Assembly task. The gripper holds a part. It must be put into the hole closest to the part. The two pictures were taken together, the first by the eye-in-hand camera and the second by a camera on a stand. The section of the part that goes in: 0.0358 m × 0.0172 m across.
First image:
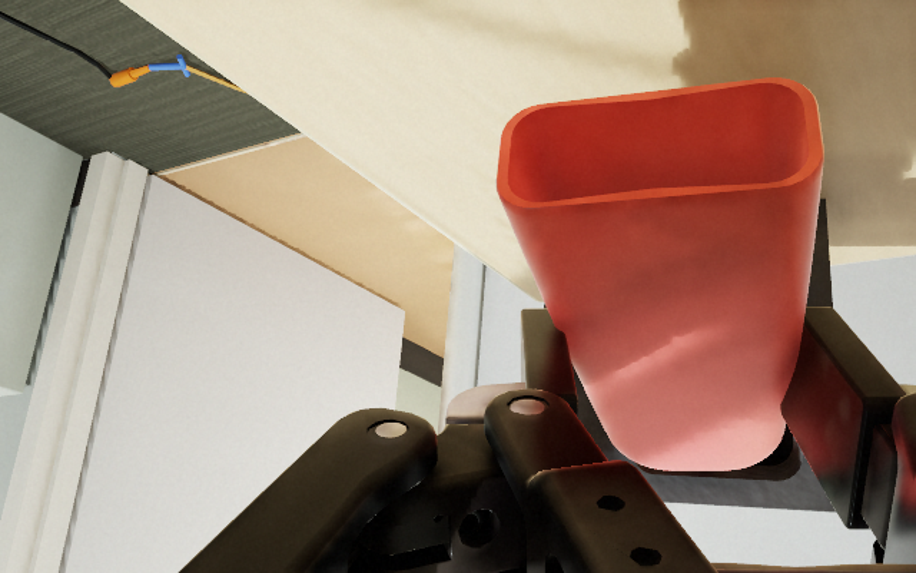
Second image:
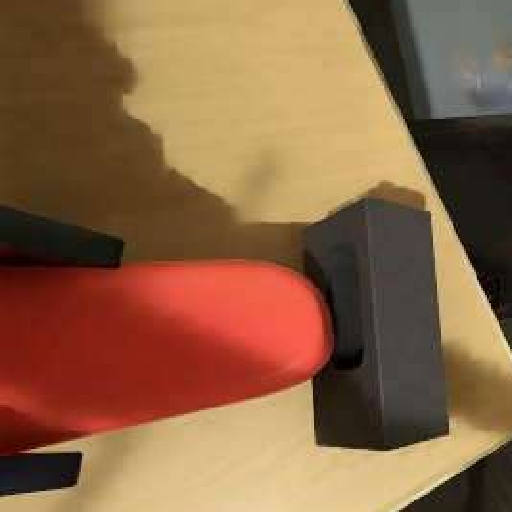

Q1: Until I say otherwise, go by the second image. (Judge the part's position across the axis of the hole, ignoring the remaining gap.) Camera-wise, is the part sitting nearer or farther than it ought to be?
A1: nearer

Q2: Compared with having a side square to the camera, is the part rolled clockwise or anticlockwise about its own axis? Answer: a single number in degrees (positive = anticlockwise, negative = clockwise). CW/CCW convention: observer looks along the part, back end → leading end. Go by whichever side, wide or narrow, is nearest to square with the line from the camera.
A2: +9

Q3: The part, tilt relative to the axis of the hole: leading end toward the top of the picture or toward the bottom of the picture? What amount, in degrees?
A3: up, 10°

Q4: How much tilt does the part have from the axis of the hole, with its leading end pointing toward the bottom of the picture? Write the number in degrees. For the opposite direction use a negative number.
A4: -10

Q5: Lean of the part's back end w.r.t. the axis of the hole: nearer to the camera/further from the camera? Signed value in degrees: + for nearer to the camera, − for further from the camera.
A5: -32

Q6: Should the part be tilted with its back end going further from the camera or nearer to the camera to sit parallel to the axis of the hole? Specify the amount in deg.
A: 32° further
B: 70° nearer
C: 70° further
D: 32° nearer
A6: D

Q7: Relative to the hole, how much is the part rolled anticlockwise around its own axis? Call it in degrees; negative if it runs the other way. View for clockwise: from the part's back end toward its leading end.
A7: +3
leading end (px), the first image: [697, 441]
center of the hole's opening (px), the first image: [715, 435]
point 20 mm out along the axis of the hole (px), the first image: [721, 453]
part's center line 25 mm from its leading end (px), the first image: [690, 395]
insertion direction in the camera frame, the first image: [0.21, -0.03, 0.98]
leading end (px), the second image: [327, 319]
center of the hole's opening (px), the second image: [342, 306]
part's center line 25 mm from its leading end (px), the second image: [213, 334]
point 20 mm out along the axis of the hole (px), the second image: [258, 303]
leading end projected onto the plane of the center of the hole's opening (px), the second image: [345, 319]
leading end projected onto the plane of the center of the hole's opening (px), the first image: [696, 437]

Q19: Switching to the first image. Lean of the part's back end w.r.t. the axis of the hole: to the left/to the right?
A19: left

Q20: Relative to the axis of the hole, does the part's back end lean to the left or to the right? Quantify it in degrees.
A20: left, 6°
